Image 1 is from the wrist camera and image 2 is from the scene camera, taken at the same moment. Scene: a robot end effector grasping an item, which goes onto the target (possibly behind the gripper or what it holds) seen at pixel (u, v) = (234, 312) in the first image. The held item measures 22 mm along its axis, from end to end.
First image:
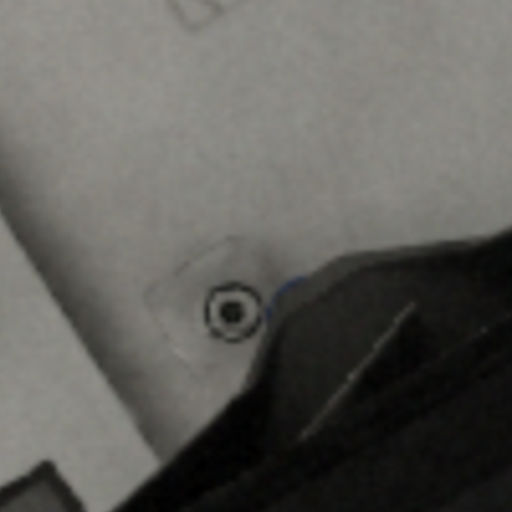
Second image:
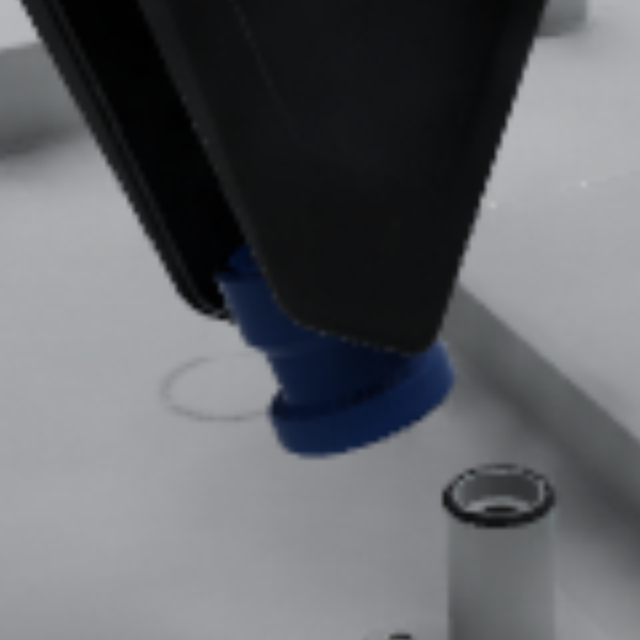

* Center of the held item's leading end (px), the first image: (308, 324)
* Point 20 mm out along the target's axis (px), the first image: (252, 312)
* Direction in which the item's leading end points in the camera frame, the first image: [-0.43, -0.06, 0.90]
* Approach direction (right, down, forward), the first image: [-0.10, 0.03, 0.99]
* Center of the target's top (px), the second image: (498, 491)
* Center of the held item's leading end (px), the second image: (369, 413)
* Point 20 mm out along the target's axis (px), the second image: (491, 248)
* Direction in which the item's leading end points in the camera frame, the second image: [0.39, 0.87, 0.29]
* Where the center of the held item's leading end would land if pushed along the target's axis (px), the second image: (373, 475)
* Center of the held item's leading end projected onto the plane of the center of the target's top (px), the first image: (302, 324)
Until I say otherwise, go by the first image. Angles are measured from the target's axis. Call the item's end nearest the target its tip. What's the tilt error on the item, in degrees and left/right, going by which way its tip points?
19.5° left
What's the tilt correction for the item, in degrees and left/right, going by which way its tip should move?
19.5° right
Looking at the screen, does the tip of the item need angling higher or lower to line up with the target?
Lower
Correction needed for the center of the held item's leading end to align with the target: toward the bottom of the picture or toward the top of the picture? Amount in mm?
1.7 mm up
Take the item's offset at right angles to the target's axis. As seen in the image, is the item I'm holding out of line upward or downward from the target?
downward
